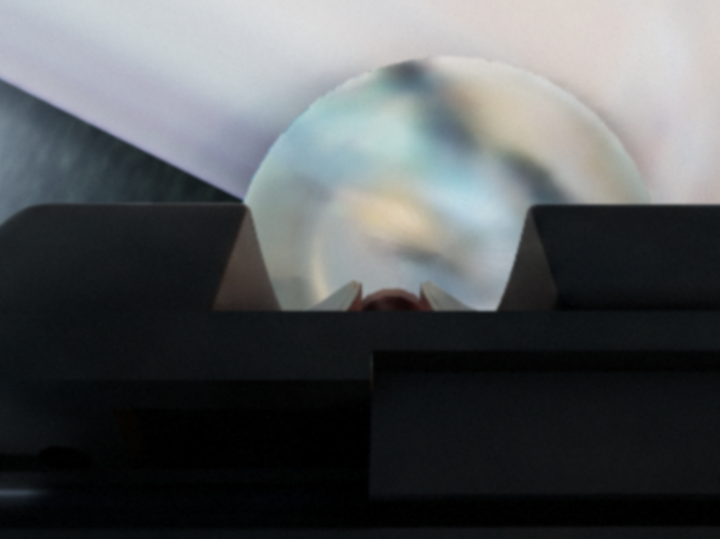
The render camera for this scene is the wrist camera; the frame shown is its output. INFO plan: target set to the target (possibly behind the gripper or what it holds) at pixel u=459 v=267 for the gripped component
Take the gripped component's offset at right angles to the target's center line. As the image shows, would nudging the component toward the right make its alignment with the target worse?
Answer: No

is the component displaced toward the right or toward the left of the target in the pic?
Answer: toward the left

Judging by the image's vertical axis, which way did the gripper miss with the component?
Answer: Down
